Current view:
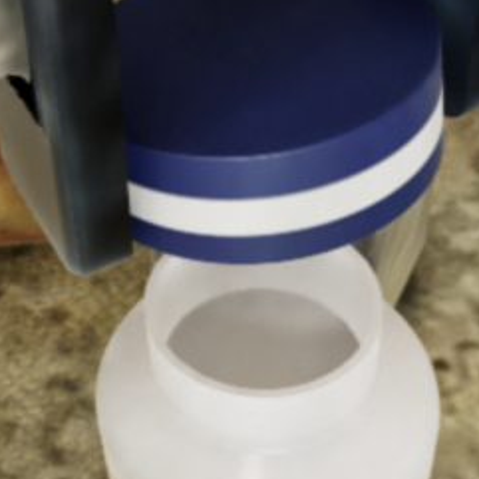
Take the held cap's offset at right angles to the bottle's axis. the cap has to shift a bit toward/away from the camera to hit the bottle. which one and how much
away, 3 mm
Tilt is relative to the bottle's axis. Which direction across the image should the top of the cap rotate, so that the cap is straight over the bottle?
Right
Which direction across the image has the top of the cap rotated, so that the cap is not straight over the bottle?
Left
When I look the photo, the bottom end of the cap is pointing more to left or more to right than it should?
right
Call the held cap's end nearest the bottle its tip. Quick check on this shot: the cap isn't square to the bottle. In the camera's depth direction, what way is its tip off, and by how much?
Toward the camera, 5°
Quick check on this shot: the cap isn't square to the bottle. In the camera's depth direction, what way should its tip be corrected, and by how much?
Away from the camera, 5°
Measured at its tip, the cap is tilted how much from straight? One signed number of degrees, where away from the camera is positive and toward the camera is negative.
-5°
